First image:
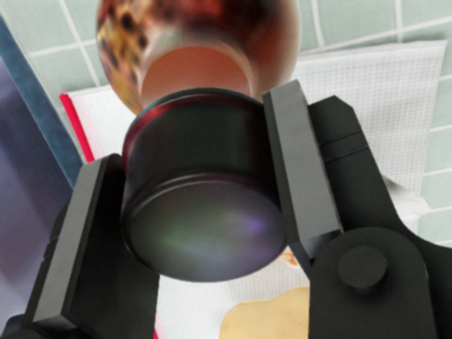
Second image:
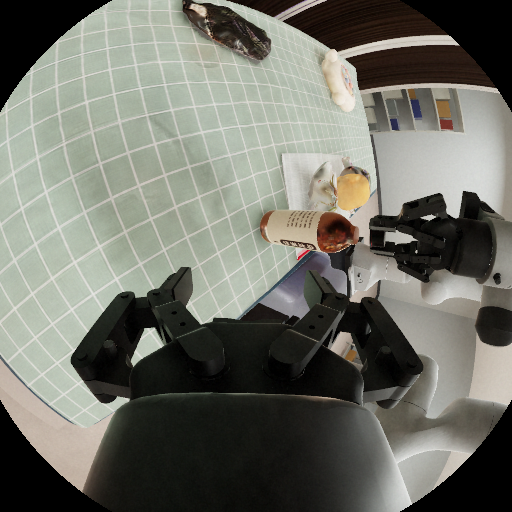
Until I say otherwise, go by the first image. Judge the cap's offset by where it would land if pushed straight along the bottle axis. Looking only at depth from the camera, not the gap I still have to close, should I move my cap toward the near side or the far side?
Toward the near side.
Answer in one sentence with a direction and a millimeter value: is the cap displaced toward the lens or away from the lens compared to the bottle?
It is displaced 2 mm away from the lens.
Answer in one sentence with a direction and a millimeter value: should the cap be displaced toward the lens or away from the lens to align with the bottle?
It should be displaced 2 mm toward the lens.
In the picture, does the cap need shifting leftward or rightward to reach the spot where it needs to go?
It needs shifting leftward.
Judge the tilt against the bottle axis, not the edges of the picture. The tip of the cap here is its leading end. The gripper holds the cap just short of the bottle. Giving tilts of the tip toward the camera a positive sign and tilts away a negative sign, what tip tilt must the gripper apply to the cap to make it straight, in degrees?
-7°
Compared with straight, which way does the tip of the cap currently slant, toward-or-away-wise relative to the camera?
Toward the camera
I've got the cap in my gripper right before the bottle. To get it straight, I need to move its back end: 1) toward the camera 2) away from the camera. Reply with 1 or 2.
1
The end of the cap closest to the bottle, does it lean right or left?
It leans left.
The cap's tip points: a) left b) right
a
